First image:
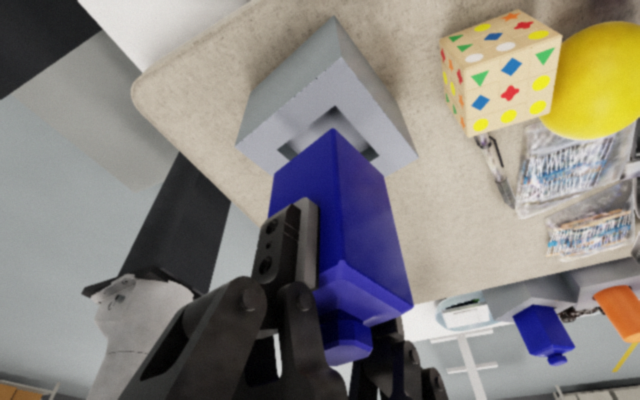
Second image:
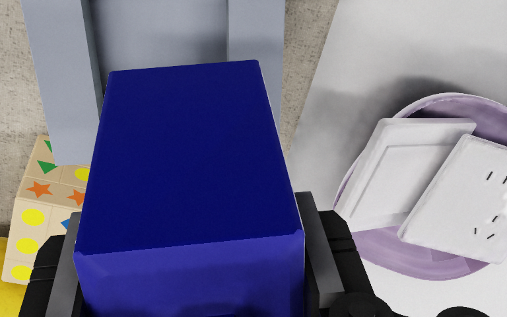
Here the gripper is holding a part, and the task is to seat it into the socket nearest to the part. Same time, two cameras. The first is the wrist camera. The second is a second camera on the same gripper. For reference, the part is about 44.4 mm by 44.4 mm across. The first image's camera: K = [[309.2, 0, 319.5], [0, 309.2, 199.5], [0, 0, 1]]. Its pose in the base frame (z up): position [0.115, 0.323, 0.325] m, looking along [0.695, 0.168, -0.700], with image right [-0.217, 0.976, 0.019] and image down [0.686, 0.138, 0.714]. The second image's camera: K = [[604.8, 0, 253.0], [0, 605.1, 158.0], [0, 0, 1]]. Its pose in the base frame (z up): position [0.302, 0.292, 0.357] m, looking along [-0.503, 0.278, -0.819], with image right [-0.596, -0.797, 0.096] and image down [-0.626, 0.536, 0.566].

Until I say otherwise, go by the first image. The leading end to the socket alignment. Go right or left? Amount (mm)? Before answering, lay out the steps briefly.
Leading end at (329, 174), socket at (328, 152)
Gap along the axis ≈ 36.5 mm
Pushed straight in, it lands at (326, 137)
Its miss has a component of 0.9 px left
Scale that way ≈ 1.53 px/mm
Offset = 0.9 / 1.53 = 0.6 mm
Answer: 0.6 mm right
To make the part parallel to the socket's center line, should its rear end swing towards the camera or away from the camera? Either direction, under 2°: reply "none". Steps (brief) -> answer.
If it were straight, the part would be seen about 41° from end-on
It's seen about 41° from end-on
Its rear end leans 41 - 41 = 0°
Answer: none
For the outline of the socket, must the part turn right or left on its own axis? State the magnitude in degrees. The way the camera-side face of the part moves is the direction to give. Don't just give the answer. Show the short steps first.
Across its leading end, its midline runs from (301, 194) to (360, 152)
Matched to the socket, that would run from (299, 193) to (362, 154)
So it's rolled about 3° left
Answer: 3° right
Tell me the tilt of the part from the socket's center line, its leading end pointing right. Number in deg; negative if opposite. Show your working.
Leading end at (329, 174)
50 mm back along its center line: (332, 248)
If it were straight, that would be at (333, 248)
The difference has a component of 1.1 px left
At about 2.24 px/mm, that's 1.1 / 2.24 = 0.5 mm
Its rear end leans asin(0.5 / 50) = 1° that way, so its leading end points right
Answer: 1
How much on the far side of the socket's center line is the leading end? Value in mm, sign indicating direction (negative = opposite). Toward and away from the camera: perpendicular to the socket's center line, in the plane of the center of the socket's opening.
-12.2
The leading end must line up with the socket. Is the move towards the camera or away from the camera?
away
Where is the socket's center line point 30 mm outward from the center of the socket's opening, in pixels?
(330, 183)
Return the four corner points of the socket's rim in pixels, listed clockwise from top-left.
(276, 149), (335, 104), (380, 155), (323, 190)
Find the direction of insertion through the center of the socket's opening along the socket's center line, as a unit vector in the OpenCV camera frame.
[-0.02, -0.71, 0.70]
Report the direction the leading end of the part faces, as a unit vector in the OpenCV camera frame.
[-0.01, -0.71, 0.70]
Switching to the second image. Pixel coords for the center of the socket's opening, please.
(160, 59)
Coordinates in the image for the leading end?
(191, 128)
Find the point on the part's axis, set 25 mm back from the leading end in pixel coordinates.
(193, 174)
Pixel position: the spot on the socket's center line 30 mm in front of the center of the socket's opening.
(157, 100)
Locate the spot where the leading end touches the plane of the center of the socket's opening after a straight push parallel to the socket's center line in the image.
(190, 75)
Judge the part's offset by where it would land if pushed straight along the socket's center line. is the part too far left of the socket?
no
